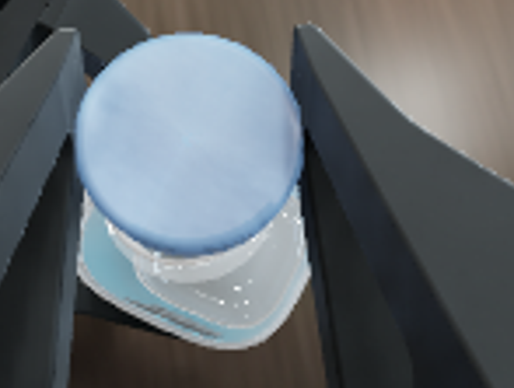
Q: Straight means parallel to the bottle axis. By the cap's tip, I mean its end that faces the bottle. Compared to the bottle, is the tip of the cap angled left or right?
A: Left.
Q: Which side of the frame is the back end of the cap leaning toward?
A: Right
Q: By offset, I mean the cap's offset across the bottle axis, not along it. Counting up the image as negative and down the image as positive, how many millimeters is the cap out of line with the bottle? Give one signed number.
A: -2.6 mm
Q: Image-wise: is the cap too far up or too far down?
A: Too far up
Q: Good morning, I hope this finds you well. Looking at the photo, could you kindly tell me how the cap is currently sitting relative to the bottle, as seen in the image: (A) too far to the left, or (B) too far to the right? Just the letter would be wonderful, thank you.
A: B
